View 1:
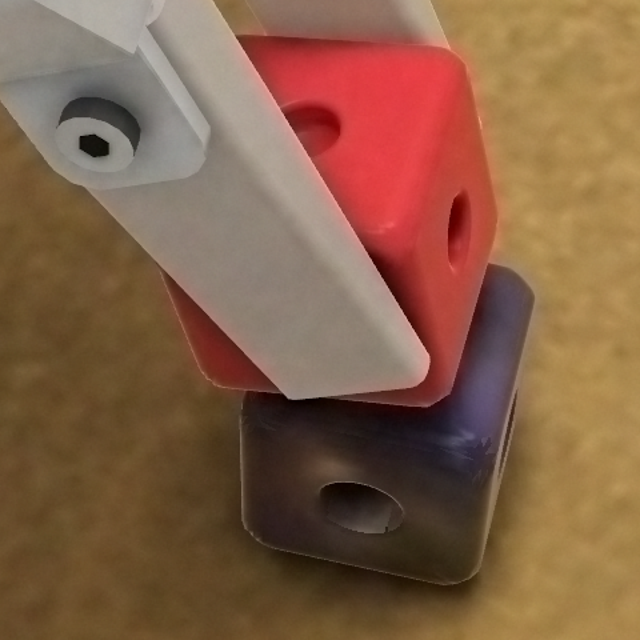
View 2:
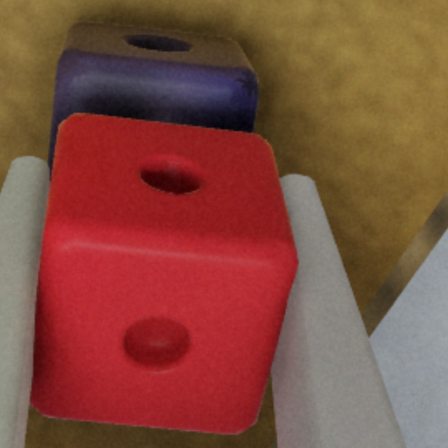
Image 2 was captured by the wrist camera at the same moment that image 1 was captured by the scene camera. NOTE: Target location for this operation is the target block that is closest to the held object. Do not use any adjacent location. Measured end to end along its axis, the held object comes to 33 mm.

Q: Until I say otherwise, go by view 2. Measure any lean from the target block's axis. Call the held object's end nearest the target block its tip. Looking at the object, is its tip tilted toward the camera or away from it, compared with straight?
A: toward

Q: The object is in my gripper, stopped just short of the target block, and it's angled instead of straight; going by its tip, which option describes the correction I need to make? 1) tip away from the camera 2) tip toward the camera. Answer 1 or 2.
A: 1

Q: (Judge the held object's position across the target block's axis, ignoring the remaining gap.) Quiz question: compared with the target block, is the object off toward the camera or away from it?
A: Away from it
